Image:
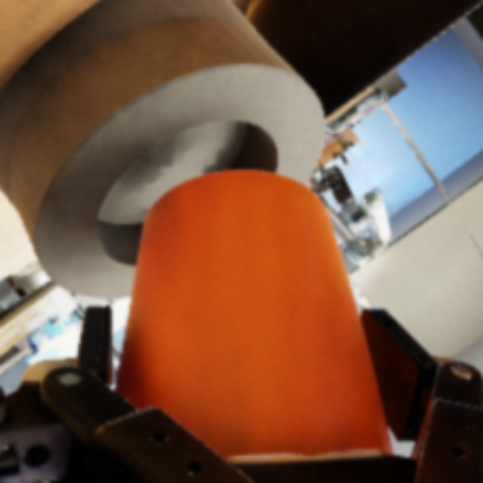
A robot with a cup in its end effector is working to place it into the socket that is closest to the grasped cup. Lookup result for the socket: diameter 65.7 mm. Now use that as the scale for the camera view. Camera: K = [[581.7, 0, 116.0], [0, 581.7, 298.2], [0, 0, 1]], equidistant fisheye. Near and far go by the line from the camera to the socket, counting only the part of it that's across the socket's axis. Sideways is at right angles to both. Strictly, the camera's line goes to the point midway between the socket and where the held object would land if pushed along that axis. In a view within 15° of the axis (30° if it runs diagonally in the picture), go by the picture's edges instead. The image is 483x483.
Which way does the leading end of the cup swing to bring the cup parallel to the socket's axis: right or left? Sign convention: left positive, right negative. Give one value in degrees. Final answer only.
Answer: +25.2

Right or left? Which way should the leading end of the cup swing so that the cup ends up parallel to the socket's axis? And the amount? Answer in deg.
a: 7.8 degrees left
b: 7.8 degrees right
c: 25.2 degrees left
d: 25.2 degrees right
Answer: c

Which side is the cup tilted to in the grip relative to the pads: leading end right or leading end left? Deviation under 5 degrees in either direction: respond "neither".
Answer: neither

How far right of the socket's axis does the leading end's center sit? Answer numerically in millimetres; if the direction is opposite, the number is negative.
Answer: +8

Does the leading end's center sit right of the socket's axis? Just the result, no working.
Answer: Yes

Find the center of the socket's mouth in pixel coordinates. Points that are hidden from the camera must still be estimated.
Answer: (191, 200)

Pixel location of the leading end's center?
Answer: (235, 219)

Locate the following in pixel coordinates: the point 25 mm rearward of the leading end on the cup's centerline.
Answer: (240, 292)

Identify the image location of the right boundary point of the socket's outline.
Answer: (275, 144)

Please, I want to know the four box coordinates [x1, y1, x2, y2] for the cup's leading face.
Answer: [148, 165, 322, 260]

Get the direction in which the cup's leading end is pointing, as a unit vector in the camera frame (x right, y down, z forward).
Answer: [0.04, -0.91, 0.41]

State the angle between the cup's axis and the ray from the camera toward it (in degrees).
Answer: 57.8

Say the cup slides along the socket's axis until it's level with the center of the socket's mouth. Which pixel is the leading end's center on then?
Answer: (213, 186)

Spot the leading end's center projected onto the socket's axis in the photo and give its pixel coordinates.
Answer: (212, 233)
